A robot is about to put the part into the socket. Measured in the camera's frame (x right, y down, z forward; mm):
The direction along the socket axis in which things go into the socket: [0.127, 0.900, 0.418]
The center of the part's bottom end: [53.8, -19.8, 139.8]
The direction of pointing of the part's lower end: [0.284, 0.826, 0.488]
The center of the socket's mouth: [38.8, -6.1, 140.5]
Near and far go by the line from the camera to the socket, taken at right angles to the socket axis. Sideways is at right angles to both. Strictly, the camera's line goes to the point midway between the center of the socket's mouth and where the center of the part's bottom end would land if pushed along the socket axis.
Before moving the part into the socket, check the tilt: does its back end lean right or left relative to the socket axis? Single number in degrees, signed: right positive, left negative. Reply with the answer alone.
-7
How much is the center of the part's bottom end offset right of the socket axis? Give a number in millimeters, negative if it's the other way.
14
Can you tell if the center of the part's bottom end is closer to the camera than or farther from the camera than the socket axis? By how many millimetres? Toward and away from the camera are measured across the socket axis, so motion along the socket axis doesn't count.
farther, 10 mm
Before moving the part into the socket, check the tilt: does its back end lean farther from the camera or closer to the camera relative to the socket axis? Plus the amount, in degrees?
closer, 8°
